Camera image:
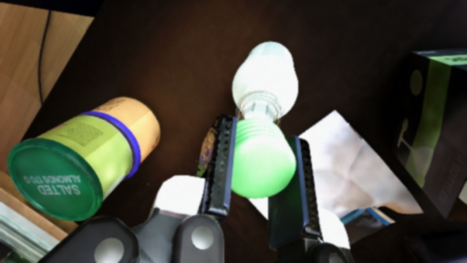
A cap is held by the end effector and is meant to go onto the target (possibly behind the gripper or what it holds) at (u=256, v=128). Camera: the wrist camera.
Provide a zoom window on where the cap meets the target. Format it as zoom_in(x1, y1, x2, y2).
zoom_in(190, 80, 320, 210)
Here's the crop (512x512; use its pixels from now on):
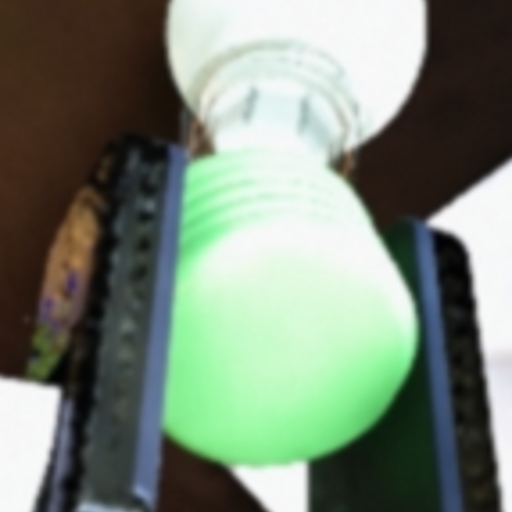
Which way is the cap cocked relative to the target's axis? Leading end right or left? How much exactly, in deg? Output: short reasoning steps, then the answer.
Leading end at [245, 257]
10 mm back along its center line: [262, 312]
If it were straight, that would be at [234, 310]
The difference has a component of 27.7 px right
At about 10.85 px/mm, that's 27.7 / 10.85 = 2.6 mm
Its rear end leans asin(2.6 / 10) = 15° that way, so its leading end points left
=> 15° left
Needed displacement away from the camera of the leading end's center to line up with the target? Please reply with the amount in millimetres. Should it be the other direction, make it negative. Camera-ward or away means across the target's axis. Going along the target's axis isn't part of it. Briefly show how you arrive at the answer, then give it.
Leading end at [245, 257], target at [261, 191]
Gap along the axis ≈ 26.7 mm
Pushed straight on, it lands at [267, 154]
Its miss has a component of 37.8 px towards the camera
Scale that way ≈ 7.22 px/mm
Offset = 37.8 / 7.22 = 5.2 mm
=> 5.2
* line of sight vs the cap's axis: 32°
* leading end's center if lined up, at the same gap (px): [239, 301]
